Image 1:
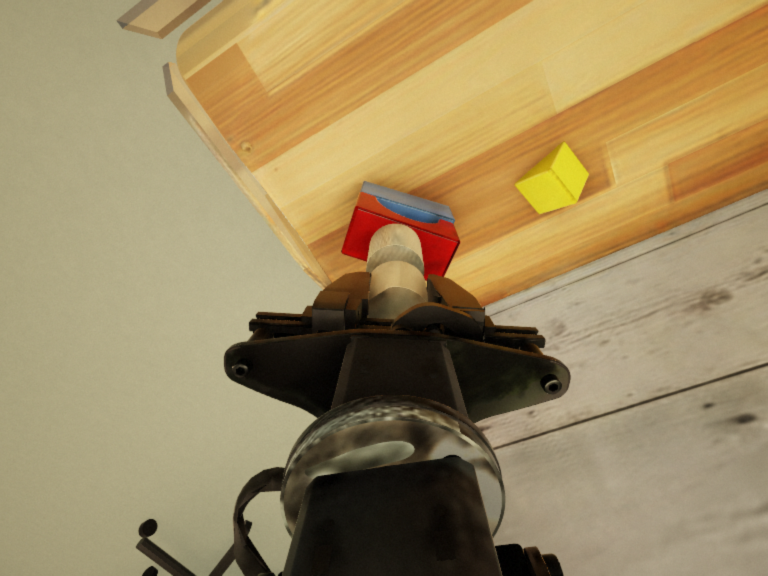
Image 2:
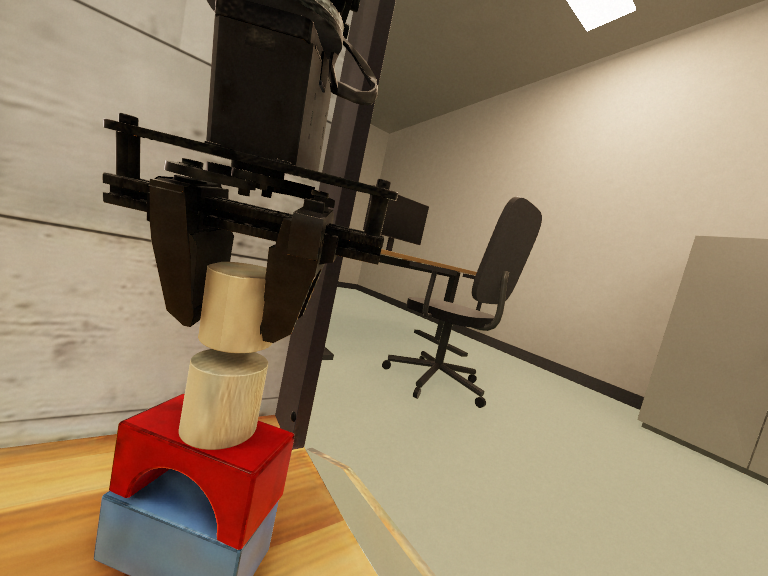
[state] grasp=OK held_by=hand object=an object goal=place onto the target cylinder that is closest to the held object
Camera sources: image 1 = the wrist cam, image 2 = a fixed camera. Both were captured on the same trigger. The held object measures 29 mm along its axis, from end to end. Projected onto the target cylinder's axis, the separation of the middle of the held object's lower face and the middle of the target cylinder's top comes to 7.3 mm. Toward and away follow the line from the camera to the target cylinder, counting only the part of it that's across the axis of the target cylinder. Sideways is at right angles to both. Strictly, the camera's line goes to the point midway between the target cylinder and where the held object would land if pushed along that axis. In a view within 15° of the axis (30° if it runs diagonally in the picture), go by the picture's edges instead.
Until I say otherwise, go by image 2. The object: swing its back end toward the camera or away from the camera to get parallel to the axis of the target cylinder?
Away

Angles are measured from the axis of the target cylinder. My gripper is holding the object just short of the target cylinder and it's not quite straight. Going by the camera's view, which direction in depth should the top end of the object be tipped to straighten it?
Away from the camera

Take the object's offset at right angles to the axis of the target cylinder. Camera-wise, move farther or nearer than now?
Nearer

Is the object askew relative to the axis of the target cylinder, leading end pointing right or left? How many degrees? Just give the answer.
1 deg right
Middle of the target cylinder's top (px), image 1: [395, 272]
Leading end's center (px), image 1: [396, 288]
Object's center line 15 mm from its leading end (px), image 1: [396, 302]
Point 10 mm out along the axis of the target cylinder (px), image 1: [395, 281]
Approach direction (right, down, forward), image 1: [0.03, -0.49, 0.87]
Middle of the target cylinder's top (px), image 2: [231, 359]
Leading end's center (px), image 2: [237, 338]
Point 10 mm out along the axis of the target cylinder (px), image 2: [235, 335]
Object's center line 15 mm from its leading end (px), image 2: [243, 304]
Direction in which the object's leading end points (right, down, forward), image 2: [-0.23, 0.96, 0.18]
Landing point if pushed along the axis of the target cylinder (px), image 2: [234, 355]
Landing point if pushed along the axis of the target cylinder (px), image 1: [396, 281]
